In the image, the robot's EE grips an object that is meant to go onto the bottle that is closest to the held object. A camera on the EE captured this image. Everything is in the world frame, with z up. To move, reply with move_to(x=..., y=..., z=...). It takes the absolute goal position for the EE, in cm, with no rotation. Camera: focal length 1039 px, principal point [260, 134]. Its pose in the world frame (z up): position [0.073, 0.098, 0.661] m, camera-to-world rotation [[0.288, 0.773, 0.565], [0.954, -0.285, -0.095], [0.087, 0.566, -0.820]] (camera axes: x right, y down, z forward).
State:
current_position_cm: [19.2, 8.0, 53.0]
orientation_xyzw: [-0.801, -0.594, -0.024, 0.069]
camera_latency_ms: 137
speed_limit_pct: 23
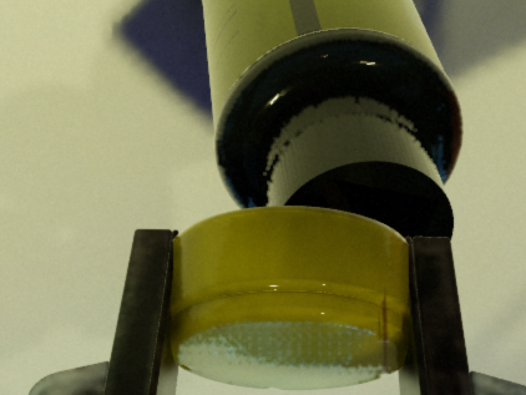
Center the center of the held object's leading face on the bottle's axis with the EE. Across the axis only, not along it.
move_to(x=20.1, y=9.2, z=53.0)
